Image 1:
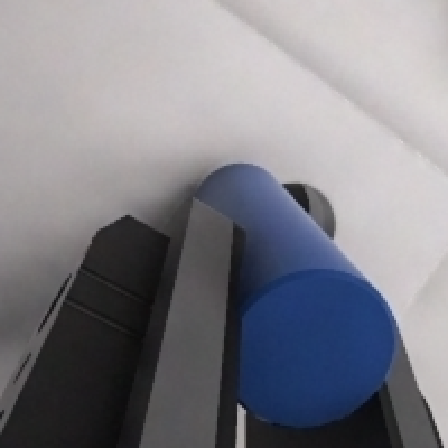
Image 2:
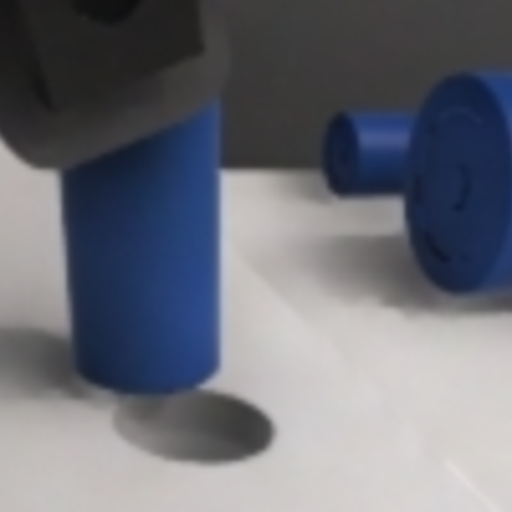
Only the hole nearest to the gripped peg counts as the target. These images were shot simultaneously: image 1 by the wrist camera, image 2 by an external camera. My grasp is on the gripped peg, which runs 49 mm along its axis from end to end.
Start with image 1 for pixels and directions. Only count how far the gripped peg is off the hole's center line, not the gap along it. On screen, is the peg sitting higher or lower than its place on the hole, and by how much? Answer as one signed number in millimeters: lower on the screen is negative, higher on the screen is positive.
+4.8 mm
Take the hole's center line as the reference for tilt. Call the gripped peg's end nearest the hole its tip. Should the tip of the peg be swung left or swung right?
It should be swung left.
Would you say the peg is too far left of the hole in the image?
Yes
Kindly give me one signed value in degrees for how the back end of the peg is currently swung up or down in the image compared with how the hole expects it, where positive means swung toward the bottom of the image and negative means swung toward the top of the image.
+2.4°
